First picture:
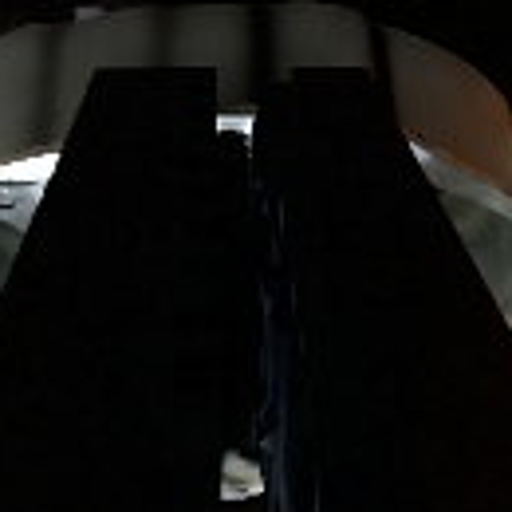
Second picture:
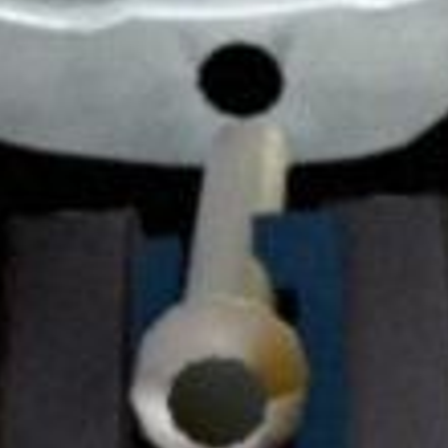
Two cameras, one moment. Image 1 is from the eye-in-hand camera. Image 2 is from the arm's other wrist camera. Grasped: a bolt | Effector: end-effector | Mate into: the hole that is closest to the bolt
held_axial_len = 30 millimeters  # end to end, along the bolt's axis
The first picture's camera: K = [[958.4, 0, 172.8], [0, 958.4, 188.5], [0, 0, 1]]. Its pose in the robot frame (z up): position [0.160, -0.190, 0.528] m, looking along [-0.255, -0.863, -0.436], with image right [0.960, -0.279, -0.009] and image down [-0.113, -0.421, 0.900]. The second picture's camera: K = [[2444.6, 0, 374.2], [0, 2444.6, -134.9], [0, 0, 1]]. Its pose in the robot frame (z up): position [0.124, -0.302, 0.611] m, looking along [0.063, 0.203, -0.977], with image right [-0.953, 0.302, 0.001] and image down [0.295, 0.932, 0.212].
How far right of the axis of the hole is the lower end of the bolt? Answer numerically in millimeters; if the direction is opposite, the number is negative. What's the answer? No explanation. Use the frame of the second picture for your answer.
+1.0
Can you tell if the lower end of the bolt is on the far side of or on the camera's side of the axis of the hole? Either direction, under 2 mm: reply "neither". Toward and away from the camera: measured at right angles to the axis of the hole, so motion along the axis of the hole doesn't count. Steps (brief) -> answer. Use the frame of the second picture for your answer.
The second picture: leading end at [247, 150], hole at [240, 83]
The first picture: leading end at [226, 144], hole at [229, 141]
Let g be the gap along the axis, d the offset away from the second picture's camera, and s the offset to the right in the second picture
s ≈ 1.0 mm
In the second picture it looks 3.4 mm out along the axis: 0.3 g + 0.95 d - 0.01 s = 3.4
In the first picture it looks 0.3 mm out along the axis: 0.88 g - 0.46 d - 0.12 s = 0.3
Solving: g = 2.0 mm, d = 3.0 mm
So: far side
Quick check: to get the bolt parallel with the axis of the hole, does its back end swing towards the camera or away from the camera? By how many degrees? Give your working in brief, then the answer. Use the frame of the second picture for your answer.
If it were straight, the bolt would be seen about 19° from end-on
It's seen about 20° from end-on
Its back end leans 20 - 19 = 1° away from the camera, so its leading end points towards the camera
So: towards, 1 degree
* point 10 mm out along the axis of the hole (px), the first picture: [231, 240]
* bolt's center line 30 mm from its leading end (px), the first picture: [230, 490]
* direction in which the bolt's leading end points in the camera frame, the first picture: [0.02, -0.89, 0.45]
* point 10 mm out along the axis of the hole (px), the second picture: [229, 143]
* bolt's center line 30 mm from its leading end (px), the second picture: [217, 400]
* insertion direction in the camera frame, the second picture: [0.00, -0.21, 0.98]
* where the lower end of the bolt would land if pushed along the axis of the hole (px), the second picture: [249, 138]
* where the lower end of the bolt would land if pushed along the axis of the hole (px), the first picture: [226, 125]
